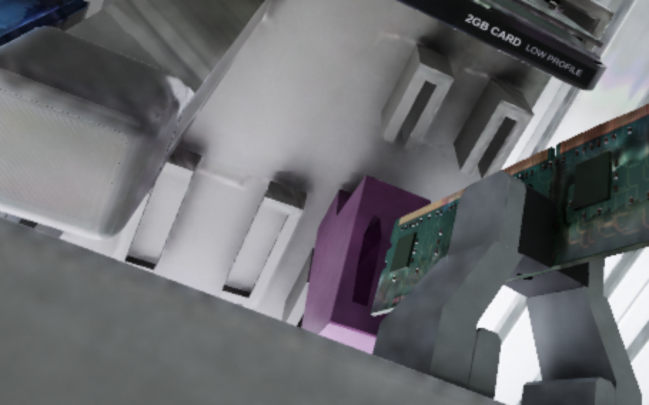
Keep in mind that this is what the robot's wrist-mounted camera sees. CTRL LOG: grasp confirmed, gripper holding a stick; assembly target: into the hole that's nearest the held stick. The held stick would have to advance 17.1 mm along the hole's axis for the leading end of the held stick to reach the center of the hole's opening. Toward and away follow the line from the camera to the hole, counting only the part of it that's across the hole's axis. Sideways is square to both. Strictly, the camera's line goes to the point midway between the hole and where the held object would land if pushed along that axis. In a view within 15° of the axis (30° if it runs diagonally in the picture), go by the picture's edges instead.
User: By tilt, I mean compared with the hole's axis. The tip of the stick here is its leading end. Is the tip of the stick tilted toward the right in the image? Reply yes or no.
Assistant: no
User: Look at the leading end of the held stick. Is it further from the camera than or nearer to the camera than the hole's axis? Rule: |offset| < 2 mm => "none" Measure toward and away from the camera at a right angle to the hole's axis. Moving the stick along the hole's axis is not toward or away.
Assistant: Nearer
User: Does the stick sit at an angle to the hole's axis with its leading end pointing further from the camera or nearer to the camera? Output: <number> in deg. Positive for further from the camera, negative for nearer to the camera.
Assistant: 6
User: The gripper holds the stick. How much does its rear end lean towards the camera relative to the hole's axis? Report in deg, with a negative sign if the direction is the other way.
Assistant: 6
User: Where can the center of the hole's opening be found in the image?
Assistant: (368, 257)
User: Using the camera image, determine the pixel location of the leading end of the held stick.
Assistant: (385, 265)
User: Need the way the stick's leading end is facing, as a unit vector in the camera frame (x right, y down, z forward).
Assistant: [-0.59, 0.37, 0.71]
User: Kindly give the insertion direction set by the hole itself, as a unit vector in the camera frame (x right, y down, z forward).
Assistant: [-0.47, 0.60, 0.65]
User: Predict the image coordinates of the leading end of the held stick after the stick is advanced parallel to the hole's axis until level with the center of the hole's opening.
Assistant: (364, 288)
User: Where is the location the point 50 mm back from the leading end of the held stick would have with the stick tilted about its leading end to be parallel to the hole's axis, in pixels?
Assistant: (462, 182)
